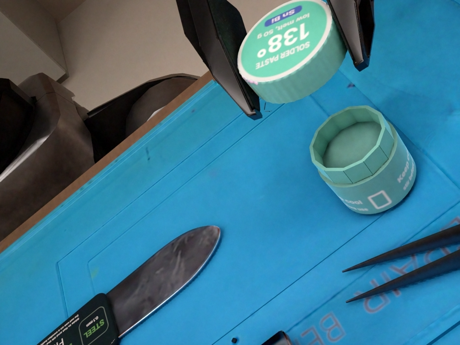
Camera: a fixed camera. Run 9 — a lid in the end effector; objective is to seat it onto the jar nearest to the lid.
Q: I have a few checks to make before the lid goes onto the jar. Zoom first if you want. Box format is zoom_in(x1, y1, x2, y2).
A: zoom_in(180, 0, 420, 240)
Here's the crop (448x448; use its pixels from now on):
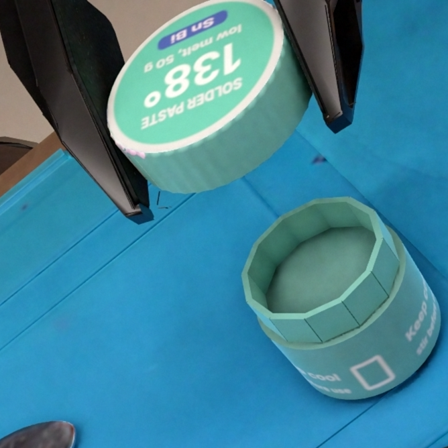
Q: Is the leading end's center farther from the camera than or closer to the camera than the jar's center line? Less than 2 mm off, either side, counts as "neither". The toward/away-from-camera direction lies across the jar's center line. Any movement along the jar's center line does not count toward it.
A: neither
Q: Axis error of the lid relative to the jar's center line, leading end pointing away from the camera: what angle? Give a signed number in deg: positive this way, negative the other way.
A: 2
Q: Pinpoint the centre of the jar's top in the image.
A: (310, 256)
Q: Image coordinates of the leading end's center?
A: (223, 113)
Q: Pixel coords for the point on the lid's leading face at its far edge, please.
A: (188, 67)
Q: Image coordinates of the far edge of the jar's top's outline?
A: (280, 216)
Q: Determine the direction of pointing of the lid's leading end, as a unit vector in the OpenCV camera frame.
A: [0.54, 0.53, 0.65]
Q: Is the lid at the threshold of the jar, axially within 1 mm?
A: No
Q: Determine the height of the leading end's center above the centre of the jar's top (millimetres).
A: 42.1 mm
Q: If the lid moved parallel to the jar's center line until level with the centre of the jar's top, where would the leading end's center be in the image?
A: (320, 247)
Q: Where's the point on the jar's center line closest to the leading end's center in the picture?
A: (212, 124)
